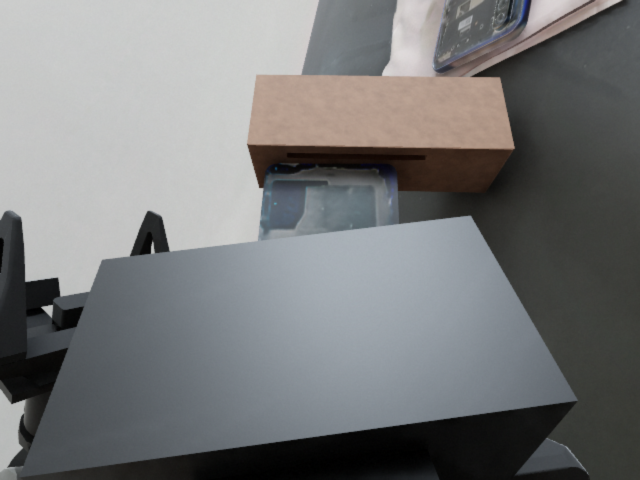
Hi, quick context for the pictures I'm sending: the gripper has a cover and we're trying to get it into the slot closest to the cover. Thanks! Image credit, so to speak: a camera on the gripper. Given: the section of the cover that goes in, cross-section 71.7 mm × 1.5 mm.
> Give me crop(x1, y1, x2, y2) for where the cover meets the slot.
crop(210, 60, 490, 340)
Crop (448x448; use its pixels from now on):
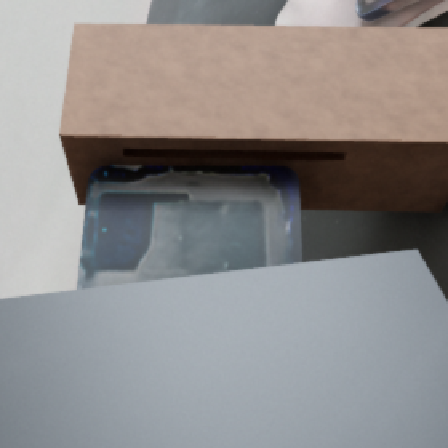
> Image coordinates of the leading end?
(191, 165)
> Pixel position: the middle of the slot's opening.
(233, 154)
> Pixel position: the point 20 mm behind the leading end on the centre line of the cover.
(191, 215)
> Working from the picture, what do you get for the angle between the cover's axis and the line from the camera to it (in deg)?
54.7
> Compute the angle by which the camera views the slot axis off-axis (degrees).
53.5
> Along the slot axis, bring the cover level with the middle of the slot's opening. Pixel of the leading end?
(192, 162)
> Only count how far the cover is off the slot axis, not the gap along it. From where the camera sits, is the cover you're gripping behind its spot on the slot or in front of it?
Behind
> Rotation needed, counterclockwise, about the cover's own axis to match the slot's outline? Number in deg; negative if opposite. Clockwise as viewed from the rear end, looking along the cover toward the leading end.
-1.4
